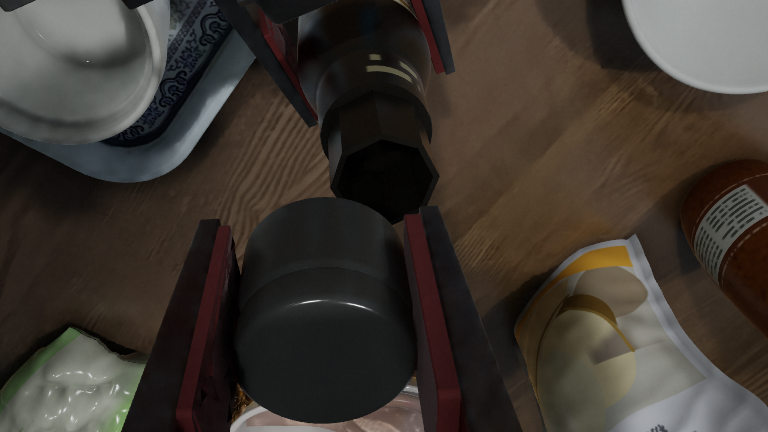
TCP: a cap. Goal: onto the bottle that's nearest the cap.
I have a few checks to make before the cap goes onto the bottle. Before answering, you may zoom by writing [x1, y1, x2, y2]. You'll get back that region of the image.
[140, 20, 500, 380]
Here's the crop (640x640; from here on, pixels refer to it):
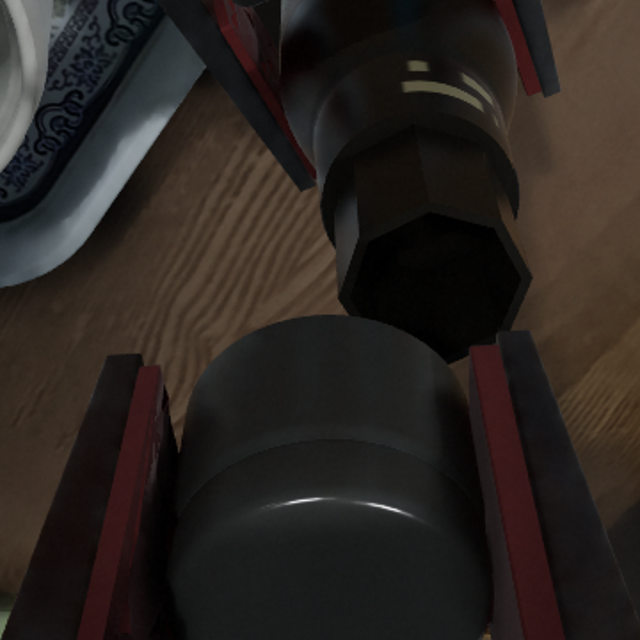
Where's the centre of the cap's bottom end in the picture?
(329, 434)
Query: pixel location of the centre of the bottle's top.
(435, 289)
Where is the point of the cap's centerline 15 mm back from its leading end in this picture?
(329, 529)
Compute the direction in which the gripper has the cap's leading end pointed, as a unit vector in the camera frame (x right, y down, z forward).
[-0.08, -0.57, 0.82]
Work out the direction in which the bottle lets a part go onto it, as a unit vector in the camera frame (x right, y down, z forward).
[-0.09, -0.57, 0.82]
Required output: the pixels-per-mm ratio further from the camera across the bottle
6.4
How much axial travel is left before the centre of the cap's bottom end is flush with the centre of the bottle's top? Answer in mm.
30.2 mm
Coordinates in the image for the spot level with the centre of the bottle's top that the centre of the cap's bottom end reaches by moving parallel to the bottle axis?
(325, 288)
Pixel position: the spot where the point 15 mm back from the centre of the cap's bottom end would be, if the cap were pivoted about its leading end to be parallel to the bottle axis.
(331, 529)
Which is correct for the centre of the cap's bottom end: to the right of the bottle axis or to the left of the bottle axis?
left
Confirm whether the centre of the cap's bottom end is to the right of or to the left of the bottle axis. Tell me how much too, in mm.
14.4 mm left
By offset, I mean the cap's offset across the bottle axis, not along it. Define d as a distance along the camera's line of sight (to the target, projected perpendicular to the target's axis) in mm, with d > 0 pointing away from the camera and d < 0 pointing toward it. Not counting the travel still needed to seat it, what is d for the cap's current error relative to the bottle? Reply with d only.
-1.8
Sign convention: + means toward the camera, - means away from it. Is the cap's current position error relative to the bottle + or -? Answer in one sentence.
The error is +.
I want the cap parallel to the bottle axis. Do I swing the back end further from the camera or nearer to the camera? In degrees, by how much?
0°
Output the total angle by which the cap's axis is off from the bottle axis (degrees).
1
